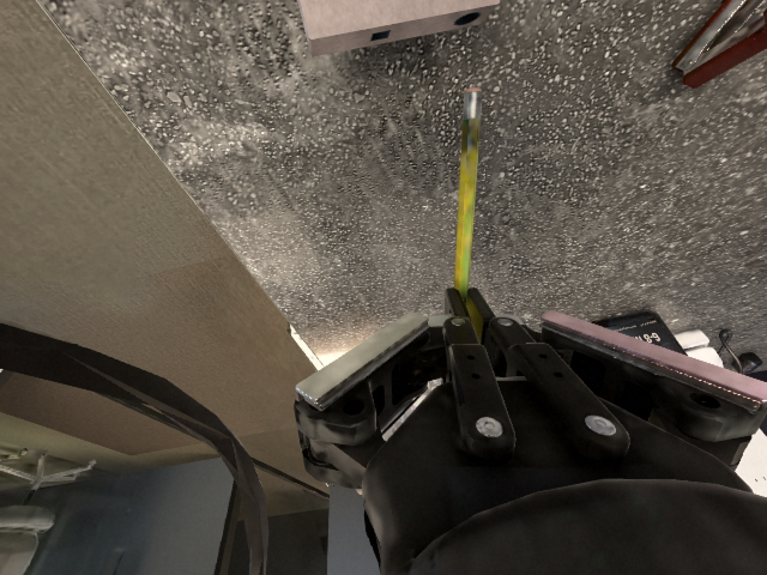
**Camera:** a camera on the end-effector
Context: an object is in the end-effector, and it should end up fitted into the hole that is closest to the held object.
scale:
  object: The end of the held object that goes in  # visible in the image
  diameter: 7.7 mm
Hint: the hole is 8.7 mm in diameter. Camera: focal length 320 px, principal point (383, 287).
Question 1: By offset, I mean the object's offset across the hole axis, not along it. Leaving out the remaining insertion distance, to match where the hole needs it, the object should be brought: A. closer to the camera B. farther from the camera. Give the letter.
A
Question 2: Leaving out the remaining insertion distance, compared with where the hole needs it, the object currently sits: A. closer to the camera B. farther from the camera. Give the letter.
B
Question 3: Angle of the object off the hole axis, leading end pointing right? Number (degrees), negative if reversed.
10
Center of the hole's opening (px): (467, 19)
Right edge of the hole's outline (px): (479, 14)
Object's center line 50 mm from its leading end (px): (465, 210)
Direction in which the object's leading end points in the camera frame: [-0.04, -0.92, -0.38]
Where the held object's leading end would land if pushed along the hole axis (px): (465, 23)
